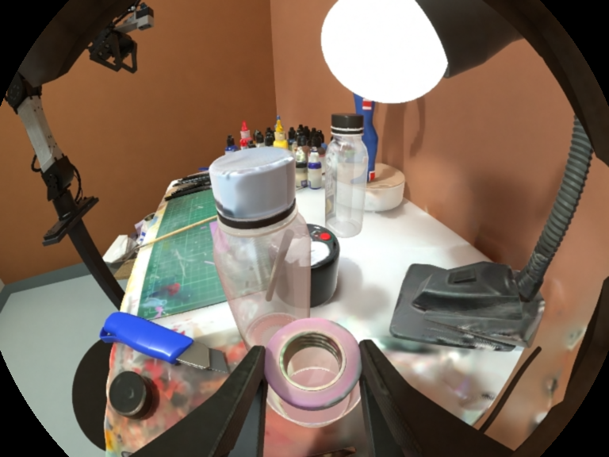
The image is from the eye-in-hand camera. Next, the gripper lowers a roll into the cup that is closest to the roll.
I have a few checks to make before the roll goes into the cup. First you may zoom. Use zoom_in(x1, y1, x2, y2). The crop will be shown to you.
zoom_in(210, 287, 380, 457)
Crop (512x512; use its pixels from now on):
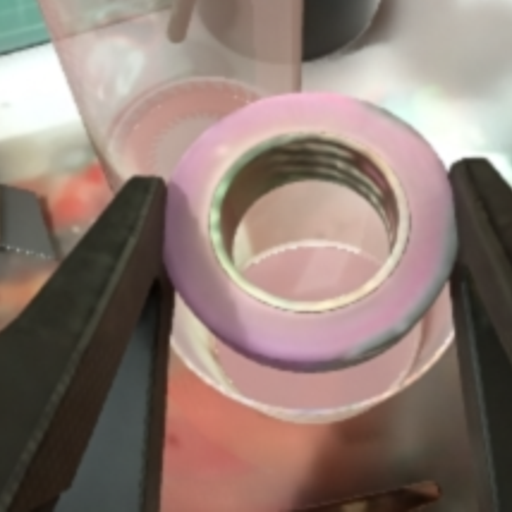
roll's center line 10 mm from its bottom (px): x=310, y=232
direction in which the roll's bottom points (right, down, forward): [0.04, 0.78, 0.62]
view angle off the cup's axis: 19°
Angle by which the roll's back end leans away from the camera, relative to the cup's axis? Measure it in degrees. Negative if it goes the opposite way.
-5
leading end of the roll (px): x=311, y=249
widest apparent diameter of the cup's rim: 315 px
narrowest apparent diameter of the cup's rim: 275 px
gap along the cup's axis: 6 mm
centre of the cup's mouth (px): x=310, y=261
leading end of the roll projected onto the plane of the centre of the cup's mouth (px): x=311, y=259
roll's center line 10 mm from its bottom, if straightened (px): x=310, y=227
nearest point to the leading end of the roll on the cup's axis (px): x=310, y=250
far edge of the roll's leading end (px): x=306, y=136
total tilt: 5°
